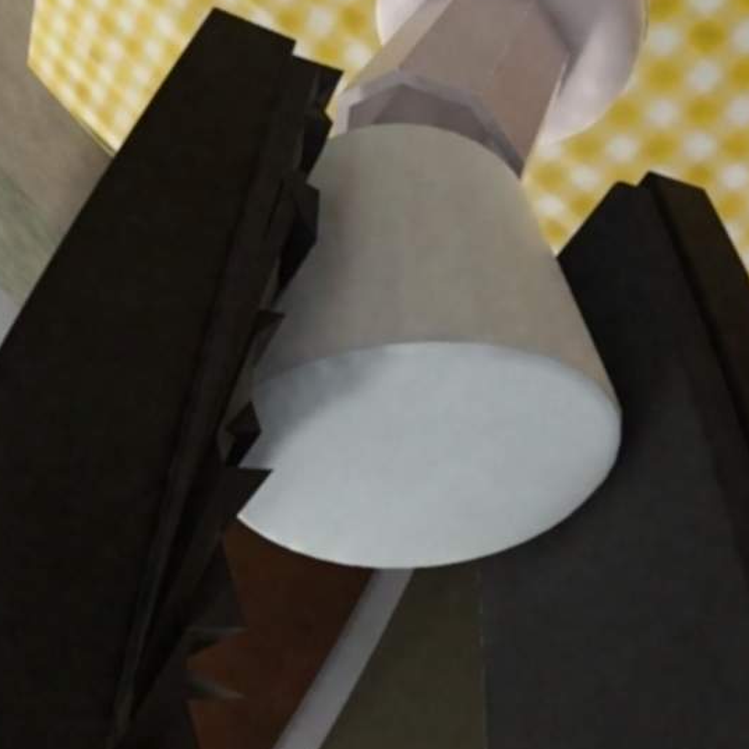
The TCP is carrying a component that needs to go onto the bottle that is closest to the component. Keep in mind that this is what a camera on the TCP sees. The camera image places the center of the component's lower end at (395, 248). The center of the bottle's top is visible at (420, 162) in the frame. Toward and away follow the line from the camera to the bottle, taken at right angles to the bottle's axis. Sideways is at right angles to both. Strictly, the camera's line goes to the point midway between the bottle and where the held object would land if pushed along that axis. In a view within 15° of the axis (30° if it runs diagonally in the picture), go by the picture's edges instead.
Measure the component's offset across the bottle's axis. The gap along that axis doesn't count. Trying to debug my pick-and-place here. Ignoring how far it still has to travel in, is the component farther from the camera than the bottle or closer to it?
Farther
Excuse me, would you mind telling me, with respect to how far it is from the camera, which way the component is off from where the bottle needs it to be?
Too far from the camera
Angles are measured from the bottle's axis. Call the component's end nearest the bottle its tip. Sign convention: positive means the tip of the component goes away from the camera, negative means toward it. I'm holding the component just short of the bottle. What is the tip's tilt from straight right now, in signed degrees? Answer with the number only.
21
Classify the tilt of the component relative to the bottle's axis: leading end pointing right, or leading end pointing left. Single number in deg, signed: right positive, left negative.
-19
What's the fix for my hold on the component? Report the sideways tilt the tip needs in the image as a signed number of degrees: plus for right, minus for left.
19°
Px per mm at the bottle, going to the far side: 7.4
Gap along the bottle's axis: 8.4 mm
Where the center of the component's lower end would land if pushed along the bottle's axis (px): (428, 191)
